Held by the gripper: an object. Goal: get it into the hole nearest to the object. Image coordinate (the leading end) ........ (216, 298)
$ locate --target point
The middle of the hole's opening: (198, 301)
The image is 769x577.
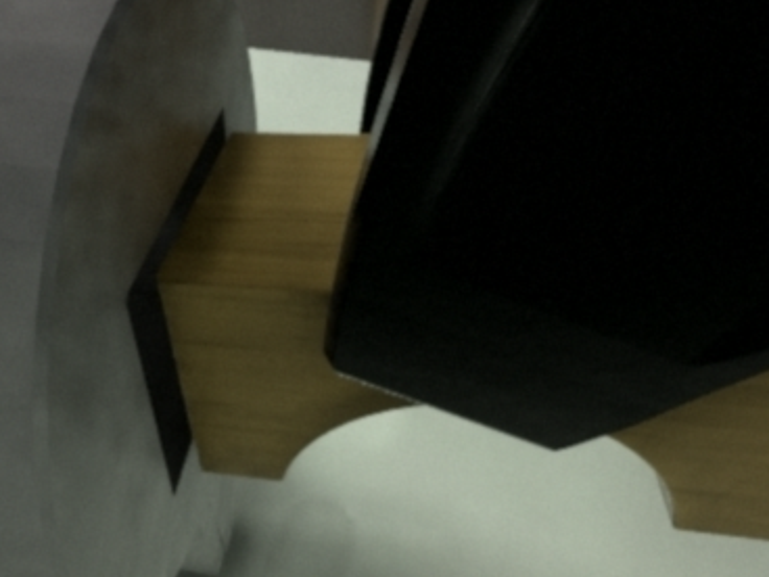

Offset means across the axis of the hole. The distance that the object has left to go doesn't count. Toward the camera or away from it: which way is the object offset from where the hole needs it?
Away

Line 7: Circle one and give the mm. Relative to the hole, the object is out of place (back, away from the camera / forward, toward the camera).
Back, away from the camera, 3 mm

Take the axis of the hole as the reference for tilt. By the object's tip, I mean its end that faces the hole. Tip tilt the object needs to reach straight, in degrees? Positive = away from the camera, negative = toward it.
-2°

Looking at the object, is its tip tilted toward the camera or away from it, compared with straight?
away

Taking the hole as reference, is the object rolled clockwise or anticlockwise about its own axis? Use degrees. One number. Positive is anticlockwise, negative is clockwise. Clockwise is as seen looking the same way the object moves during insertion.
-4

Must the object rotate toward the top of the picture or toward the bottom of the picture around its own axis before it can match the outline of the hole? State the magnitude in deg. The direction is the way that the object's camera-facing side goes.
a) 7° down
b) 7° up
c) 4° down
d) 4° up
c
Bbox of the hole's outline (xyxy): [124, 103, 237, 499]
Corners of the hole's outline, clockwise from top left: (223, 103), (237, 302), (173, 499), (124, 298)
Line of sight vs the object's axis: 75°
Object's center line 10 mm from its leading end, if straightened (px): (302, 309)
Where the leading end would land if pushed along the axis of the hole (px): (205, 297)
